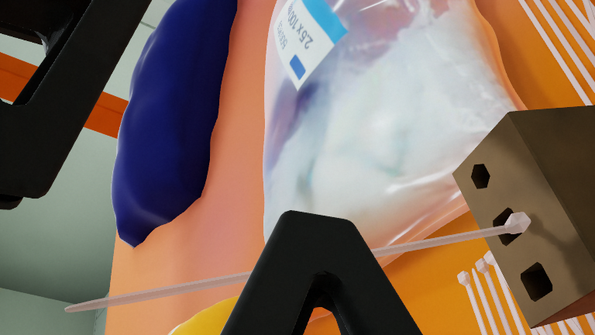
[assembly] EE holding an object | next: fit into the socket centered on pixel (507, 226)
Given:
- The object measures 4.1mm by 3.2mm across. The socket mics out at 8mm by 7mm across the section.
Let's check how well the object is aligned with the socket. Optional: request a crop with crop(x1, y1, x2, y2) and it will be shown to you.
crop(385, 125, 595, 335)
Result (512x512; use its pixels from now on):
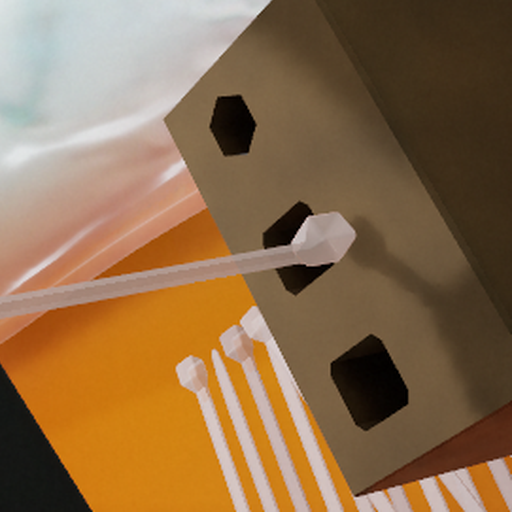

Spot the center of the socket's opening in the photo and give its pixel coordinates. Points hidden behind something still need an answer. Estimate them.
(297, 248)

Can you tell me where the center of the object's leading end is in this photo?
(340, 236)

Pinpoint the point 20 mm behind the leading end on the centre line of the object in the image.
(169, 266)

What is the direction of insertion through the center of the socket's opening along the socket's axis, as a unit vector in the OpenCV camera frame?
[0.90, -0.09, 0.42]

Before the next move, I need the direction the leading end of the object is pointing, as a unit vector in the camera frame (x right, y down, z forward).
[0.90, -0.10, 0.43]

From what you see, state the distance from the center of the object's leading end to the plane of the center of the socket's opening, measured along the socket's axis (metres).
0.001

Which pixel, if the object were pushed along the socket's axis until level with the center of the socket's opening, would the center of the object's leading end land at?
(352, 233)

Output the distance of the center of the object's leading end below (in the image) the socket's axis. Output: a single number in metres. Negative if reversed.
0.000

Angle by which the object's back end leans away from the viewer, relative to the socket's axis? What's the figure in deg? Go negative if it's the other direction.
-0.5

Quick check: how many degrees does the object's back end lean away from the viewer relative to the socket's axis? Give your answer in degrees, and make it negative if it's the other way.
-0.5

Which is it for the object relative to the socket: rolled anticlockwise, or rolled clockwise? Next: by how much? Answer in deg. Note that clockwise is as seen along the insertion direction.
14.4 degrees anticlockwise

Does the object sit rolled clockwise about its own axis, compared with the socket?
no

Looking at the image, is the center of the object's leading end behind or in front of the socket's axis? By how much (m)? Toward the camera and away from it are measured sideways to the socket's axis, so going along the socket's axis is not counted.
0.008 m in front

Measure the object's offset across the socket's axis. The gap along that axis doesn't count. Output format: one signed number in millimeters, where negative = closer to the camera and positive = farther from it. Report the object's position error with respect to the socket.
-8

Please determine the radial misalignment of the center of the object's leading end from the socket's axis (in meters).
0.008
